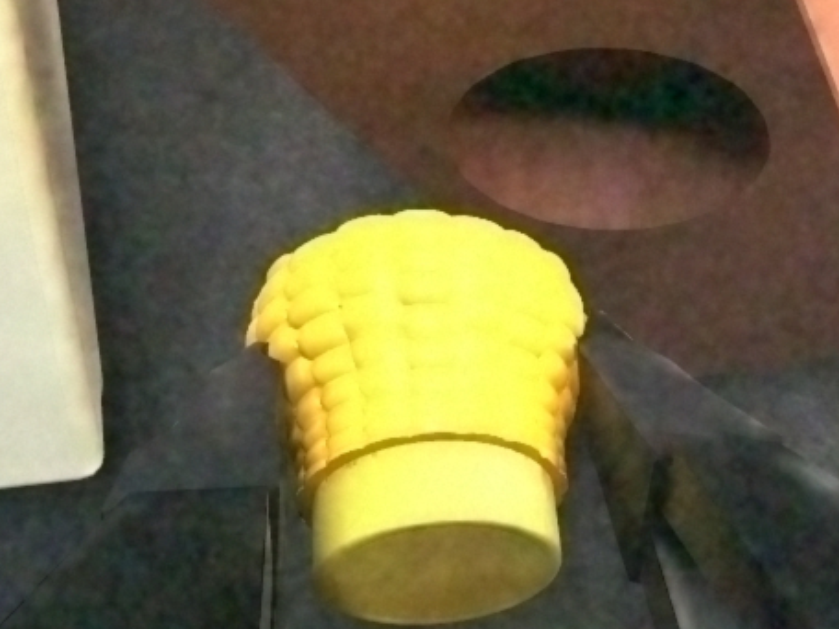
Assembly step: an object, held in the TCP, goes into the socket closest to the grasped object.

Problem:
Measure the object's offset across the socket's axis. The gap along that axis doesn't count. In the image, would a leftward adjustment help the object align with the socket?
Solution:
No
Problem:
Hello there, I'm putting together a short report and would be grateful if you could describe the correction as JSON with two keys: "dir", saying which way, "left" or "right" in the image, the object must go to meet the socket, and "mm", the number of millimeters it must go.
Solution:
{"dir": "right", "mm": 22.7}
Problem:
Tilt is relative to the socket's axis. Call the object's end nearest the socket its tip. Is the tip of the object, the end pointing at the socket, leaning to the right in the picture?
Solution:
No
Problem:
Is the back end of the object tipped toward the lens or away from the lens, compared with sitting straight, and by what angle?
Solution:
Toward the lens, 12°
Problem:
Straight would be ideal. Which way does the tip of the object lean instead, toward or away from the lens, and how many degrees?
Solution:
Away from the lens, 12°
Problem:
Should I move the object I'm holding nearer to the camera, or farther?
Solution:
I should move it nearer.
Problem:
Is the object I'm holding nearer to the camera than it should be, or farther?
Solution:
It's farther than it should be.
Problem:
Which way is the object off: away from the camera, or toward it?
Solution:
away
